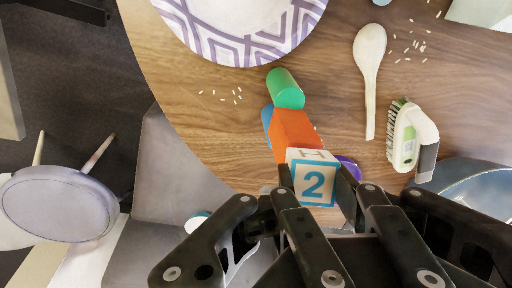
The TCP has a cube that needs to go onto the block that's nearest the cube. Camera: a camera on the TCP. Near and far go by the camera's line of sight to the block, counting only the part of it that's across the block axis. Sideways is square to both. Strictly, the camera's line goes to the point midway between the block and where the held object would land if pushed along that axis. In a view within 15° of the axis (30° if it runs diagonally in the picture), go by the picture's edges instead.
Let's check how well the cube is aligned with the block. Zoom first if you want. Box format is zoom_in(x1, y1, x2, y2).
zoom_in(240, 110, 360, 230)
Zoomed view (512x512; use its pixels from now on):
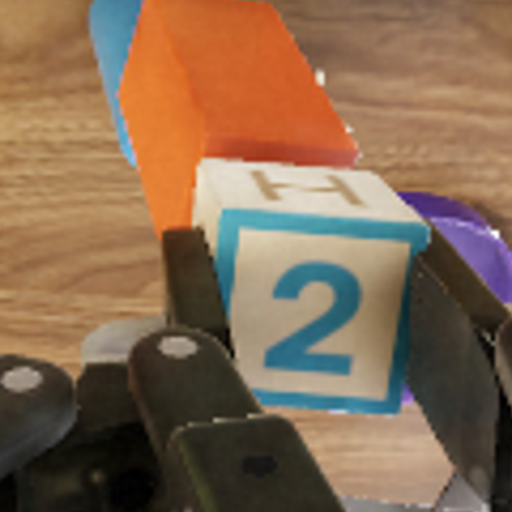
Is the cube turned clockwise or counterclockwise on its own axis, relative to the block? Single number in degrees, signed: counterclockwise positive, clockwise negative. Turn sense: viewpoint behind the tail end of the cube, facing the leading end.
7
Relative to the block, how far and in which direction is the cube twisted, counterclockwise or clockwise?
It's twisted 7° counterclockwise.
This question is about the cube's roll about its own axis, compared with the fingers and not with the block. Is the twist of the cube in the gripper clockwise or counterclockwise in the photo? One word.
clockwise
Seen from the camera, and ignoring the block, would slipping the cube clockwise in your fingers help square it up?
No
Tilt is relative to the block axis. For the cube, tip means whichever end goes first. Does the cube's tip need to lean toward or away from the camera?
It needs to lean toward the camera.
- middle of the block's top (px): (260, 208)
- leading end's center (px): (276, 248)
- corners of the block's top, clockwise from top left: (206, 130), (364, 151), (307, 276), (161, 262)
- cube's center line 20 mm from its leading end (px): (299, 290)
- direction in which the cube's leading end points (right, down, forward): [0.02, -0.23, 0.97]
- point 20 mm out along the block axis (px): (291, 281)
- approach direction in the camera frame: [-0.11, -0.56, 0.82]
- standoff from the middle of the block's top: 10.6 mm
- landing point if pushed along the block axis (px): (260, 210)
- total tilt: 22°
